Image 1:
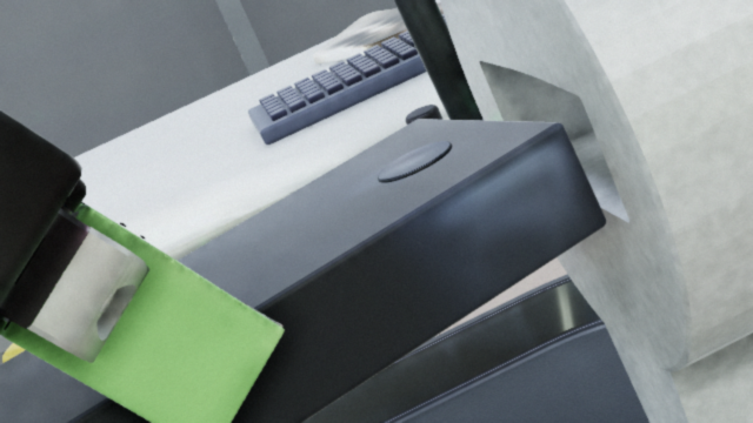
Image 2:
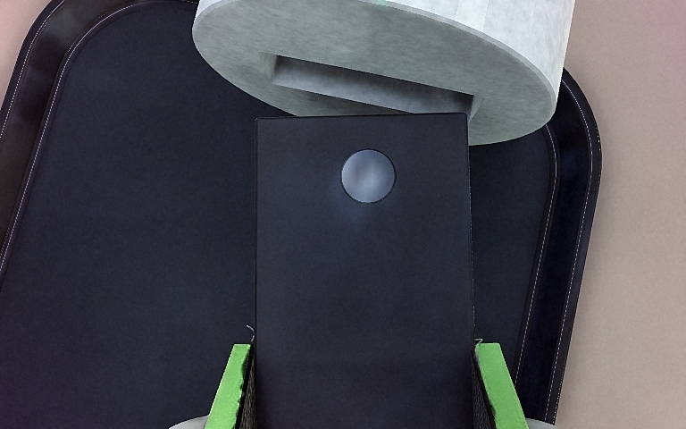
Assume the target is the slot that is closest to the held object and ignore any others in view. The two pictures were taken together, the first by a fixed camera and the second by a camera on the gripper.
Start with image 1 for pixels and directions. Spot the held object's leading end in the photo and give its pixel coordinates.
(506, 166)

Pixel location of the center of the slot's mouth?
(546, 132)

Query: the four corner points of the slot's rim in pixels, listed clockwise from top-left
(476, 56), (578, 92), (631, 224), (521, 164)

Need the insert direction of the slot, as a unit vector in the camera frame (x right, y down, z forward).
[0.89, -0.43, 0.11]

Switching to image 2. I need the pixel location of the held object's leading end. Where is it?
(360, 123)

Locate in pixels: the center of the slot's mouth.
(369, 89)

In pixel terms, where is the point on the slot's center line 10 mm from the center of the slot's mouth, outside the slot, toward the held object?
(362, 122)

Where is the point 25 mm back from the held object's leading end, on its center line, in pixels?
(362, 209)

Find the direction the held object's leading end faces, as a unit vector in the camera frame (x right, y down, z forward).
[-0.02, -0.99, 0.10]

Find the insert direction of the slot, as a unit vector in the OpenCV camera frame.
[0.22, -0.97, 0.12]

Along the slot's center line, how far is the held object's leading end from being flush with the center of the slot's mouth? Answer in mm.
9 mm

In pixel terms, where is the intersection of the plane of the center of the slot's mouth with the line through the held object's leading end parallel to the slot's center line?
(367, 92)

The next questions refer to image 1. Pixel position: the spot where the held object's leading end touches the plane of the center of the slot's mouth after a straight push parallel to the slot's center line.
(551, 144)

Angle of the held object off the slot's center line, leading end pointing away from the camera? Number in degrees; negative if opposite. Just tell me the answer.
+12

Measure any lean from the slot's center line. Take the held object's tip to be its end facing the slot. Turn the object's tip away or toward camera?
toward

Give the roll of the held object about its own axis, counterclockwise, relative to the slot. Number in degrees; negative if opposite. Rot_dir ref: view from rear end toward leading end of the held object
+1

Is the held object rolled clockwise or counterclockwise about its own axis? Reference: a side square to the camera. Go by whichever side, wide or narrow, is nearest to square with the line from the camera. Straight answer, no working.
Clockwise

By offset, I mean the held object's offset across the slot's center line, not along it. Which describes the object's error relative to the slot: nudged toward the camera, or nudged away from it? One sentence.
It's nudged away from the camera.

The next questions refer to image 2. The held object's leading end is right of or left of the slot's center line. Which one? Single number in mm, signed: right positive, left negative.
0

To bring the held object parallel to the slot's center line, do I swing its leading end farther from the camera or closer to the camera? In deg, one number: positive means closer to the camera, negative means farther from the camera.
-1
